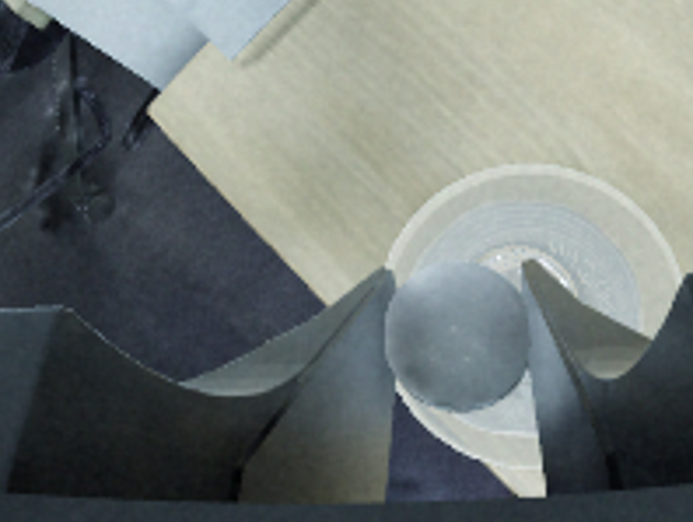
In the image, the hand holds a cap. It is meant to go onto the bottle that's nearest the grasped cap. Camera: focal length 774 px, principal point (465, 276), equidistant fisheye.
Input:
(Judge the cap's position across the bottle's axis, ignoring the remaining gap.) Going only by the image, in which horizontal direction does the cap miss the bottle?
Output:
Leftward
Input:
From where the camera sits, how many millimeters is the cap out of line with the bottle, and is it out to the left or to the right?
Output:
10.4 mm, to the left
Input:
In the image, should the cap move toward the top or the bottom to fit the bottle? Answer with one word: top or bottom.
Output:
top
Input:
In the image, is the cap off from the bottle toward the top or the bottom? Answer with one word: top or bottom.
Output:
bottom
